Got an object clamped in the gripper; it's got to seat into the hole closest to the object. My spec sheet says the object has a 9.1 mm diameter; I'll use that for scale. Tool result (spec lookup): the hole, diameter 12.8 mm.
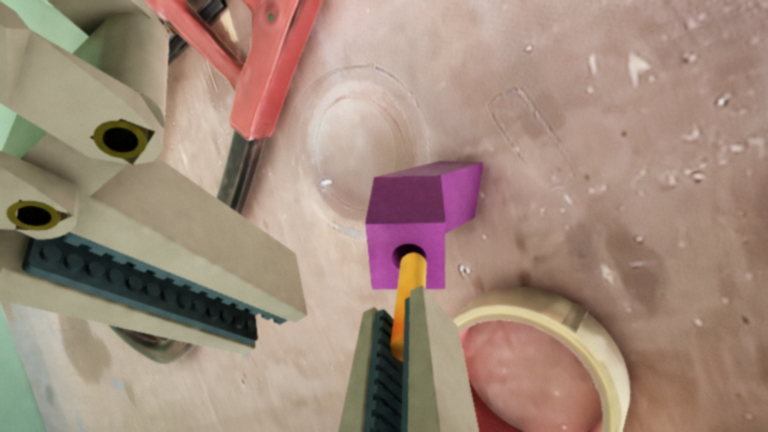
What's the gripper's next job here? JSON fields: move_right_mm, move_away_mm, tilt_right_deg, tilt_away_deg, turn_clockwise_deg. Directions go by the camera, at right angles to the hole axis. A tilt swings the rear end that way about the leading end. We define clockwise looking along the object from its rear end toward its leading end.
{"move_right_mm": -1.8, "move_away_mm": 3.0, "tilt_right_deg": 2, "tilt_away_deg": 1, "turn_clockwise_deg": 0}
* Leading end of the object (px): (413, 259)
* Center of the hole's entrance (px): (409, 258)
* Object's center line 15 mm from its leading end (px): (411, 285)
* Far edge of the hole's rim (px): (408, 271)
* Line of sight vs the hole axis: 36°
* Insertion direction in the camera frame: [0.07, -0.51, 0.86]
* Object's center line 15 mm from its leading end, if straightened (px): (413, 286)
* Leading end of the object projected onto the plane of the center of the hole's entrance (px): (414, 251)
